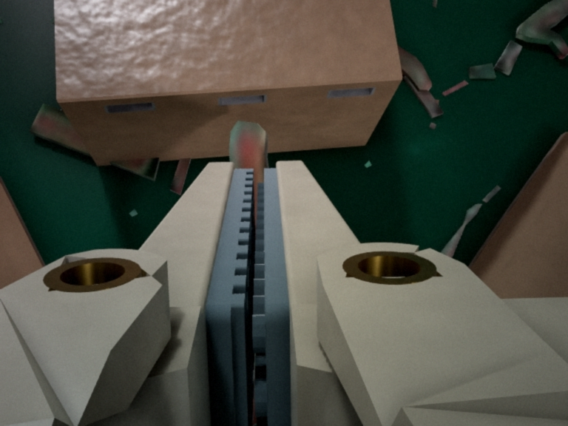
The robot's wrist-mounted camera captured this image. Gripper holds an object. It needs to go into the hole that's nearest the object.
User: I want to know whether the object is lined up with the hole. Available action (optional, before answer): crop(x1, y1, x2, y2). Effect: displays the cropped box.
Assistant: crop(180, 50, 300, 170)
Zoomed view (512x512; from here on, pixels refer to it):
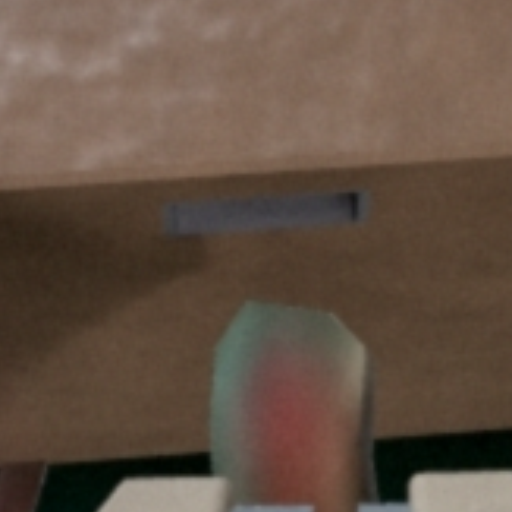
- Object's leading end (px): (282, 302)
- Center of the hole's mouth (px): (266, 213)
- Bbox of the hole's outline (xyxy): [173, 191, 359, 234]
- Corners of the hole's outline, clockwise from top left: (173, 204), (359, 191), (356, 221), (174, 234)
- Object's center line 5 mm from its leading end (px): (291, 416)
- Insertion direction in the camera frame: [-0.11, -0.96, 0.24]
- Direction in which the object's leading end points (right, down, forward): [-0.09, -0.97, 0.23]
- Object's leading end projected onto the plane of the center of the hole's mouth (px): (270, 186)
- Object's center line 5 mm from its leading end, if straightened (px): (294, 415)

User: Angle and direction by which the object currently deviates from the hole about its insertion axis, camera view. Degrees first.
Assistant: 17.2° counterclockwise

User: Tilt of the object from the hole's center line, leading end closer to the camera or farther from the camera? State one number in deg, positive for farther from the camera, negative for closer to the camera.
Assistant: -0.7

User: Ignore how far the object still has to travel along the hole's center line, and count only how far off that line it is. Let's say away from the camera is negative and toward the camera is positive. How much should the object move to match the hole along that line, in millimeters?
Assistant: -2.7 mm

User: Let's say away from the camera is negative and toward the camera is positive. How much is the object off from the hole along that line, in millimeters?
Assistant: +2.7 mm

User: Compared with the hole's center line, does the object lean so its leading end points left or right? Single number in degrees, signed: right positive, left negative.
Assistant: 1.2

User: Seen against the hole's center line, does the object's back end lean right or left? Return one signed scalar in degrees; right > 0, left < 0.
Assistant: -1.2
